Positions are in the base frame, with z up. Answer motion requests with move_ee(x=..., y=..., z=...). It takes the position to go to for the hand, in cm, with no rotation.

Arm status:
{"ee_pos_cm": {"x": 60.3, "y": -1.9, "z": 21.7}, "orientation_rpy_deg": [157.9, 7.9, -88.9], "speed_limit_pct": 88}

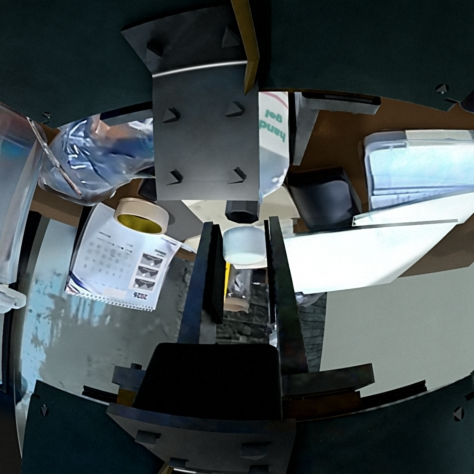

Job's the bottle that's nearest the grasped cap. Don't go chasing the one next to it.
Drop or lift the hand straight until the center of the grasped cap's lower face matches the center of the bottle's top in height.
move_ee(x=60.3, y=-1.9, z=21.0)
